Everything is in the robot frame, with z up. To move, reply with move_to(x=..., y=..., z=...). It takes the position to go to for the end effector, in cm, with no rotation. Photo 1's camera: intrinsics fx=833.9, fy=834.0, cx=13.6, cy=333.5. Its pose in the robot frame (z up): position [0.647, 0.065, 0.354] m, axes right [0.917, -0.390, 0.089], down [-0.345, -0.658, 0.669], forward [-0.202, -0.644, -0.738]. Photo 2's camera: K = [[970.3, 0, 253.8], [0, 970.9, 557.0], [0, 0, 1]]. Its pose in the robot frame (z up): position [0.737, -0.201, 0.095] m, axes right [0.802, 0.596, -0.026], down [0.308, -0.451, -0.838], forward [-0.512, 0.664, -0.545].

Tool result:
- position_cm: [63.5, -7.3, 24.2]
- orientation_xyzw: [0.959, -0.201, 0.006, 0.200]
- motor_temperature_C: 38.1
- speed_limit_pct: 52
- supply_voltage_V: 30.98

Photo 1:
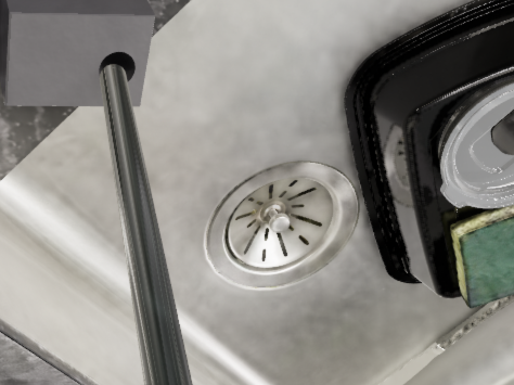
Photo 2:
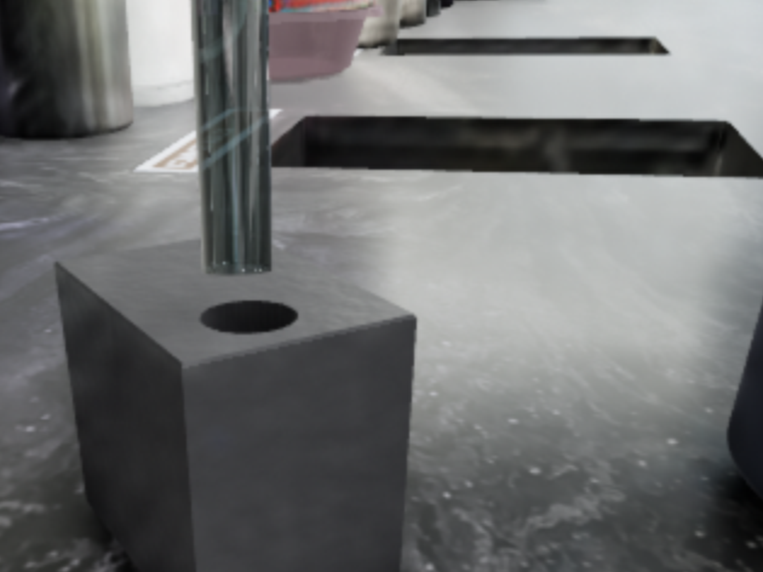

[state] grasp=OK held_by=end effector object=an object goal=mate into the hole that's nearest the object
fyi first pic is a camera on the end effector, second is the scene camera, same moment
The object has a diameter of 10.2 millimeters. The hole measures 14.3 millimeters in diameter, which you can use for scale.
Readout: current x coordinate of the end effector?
63.5
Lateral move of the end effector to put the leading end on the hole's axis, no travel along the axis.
move_to(x=63.8, y=-7.4, z=24.2)
